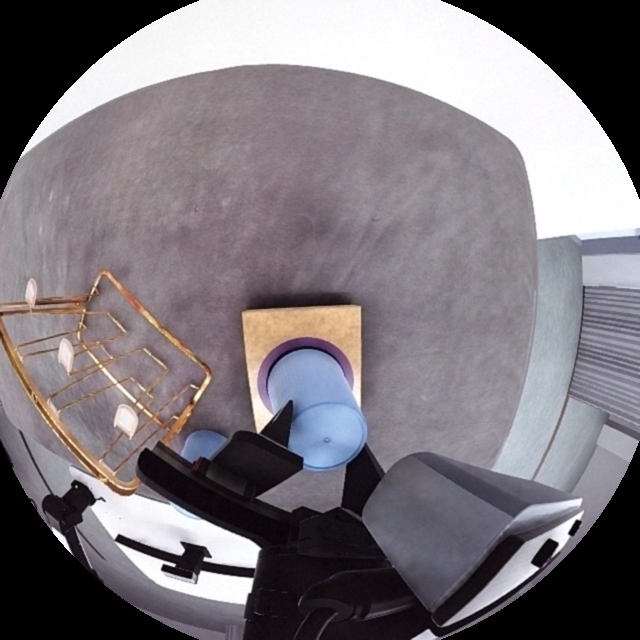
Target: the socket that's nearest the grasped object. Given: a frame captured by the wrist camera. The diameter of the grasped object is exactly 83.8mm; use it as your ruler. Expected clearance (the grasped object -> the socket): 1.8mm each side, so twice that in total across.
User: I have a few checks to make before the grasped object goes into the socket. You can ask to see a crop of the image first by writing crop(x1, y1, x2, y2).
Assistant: crop(190, 280, 370, 460)
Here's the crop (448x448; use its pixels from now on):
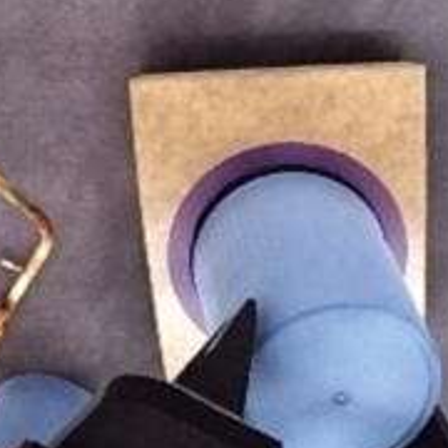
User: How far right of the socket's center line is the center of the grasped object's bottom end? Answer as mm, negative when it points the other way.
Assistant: 0.5
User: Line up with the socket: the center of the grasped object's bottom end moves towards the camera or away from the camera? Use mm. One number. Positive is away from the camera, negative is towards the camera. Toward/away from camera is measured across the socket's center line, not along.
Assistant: -1.0
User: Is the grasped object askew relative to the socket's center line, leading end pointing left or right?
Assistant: Left
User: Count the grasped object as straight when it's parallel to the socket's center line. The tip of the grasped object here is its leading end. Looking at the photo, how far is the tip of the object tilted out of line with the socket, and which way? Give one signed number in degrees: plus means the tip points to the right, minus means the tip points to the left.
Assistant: -3°
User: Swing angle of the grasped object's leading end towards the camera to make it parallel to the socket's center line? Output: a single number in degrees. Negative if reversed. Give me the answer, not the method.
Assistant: 3
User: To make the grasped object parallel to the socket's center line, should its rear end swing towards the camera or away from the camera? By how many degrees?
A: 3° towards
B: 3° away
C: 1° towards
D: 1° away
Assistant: B
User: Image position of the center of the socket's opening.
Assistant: (289, 261)
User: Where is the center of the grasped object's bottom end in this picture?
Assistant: (291, 266)
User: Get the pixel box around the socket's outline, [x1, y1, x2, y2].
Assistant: [189, 164, 387, 346]
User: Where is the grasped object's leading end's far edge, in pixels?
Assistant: (308, 349)
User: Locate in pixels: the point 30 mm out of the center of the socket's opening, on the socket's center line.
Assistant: (294, 290)
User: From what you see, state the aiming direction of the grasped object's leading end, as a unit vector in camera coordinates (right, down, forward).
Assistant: [-0.17, -0.06, 0.98]
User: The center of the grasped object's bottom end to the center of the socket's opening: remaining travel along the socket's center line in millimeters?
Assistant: Unclear at this size: roughly 0 to 23 mm. A closer look would help.
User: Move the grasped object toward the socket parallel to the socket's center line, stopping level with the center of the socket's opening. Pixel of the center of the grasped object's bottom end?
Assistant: (290, 263)
